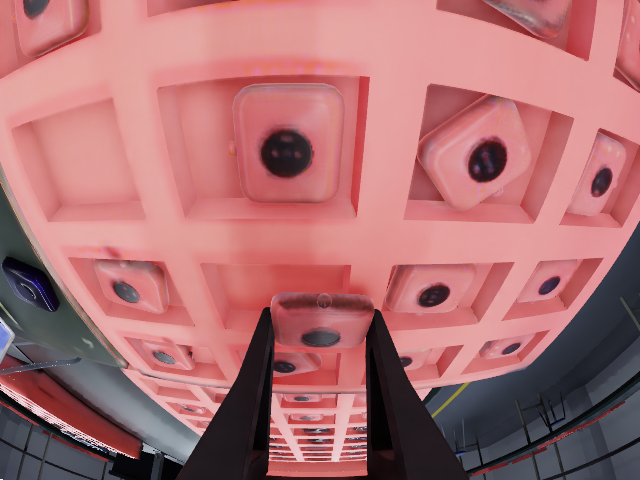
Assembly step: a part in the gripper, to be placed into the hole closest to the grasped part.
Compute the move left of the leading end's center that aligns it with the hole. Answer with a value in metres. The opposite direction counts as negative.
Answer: +0.0188

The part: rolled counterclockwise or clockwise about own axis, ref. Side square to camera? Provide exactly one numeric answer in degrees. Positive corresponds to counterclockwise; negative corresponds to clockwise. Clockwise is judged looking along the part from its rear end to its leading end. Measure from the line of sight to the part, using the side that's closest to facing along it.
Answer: -4

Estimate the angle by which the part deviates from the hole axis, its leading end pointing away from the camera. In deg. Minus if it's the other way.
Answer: -5

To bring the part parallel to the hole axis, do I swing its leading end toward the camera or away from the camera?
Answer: Away

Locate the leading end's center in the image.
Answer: (321, 314)

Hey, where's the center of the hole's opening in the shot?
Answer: (278, 302)

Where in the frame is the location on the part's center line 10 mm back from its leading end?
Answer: (321, 335)

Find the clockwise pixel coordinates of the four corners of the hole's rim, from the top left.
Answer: (199, 262), (353, 263), (343, 331), (223, 329)

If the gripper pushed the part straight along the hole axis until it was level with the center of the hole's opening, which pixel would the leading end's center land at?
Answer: (320, 302)
